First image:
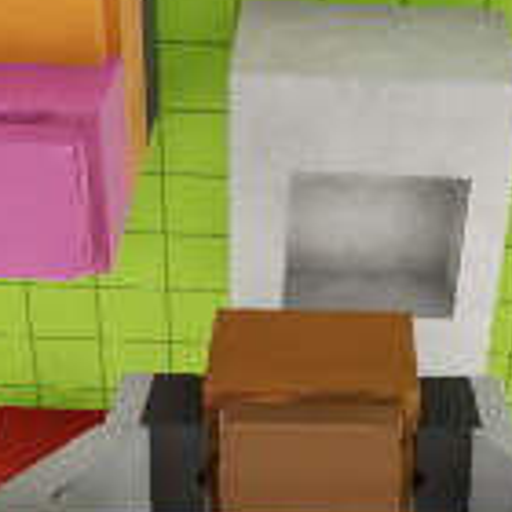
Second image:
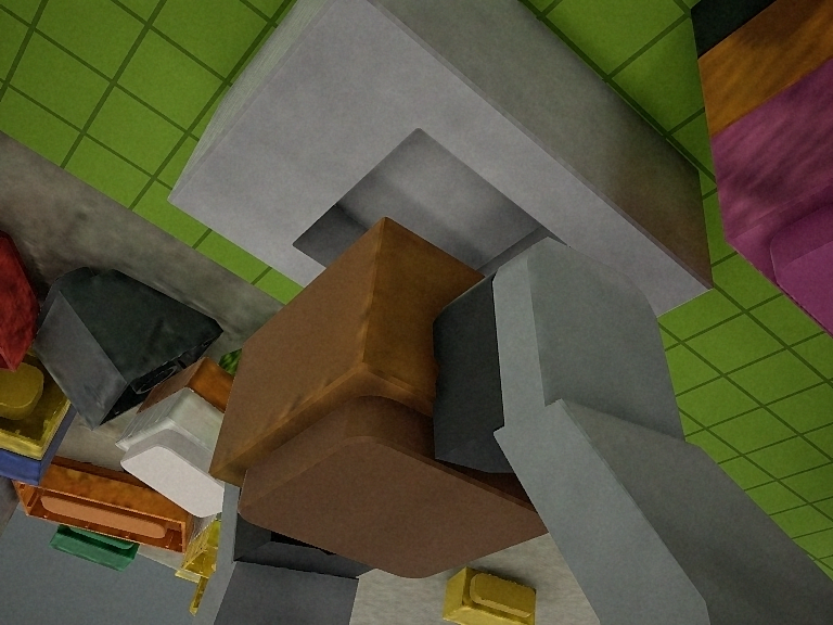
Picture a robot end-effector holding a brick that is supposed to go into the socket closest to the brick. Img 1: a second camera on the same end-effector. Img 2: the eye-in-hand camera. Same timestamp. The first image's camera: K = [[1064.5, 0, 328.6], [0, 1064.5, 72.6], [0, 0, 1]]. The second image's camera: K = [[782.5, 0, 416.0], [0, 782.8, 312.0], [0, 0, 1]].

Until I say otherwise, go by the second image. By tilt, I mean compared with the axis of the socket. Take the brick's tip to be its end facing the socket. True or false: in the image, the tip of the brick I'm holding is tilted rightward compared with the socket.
False

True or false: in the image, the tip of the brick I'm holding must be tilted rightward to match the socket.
True

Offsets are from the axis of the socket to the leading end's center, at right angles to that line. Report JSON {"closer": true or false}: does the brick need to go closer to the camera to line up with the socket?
{"closer": false}

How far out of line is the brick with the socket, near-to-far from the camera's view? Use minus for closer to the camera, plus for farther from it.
-12.3 mm

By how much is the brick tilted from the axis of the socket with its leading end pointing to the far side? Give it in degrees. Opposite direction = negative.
-2

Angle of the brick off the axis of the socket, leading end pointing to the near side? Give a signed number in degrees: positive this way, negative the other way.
2

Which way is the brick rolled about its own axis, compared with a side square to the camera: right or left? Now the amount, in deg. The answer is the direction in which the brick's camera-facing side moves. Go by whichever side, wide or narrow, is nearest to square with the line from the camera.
right, 34°
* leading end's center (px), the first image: [312, 386]
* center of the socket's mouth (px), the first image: [372, 248]
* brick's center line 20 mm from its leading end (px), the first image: [309, 477]
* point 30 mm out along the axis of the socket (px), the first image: [377, 363]
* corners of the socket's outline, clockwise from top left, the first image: [285, 170], [471, 178], [453, 320], [281, 313]
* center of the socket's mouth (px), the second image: [431, 250]
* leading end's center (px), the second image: [412, 341]
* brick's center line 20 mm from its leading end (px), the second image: [396, 488]
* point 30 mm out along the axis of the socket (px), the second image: [401, 402]
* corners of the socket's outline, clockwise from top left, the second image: [290, 244], [418, 126], [581, 255], [441, 343]
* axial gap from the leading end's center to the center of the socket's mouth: 29.0 mm
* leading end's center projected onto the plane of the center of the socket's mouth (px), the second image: [442, 192]
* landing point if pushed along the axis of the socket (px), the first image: [316, 273]
